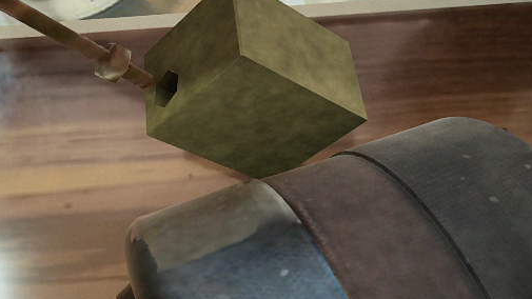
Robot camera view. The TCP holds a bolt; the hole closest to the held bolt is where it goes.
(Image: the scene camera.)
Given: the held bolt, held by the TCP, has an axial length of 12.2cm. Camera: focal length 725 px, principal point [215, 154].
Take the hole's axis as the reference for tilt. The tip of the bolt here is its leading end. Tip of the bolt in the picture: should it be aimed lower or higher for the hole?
higher

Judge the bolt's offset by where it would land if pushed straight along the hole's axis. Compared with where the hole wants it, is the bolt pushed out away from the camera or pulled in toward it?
Pushed out
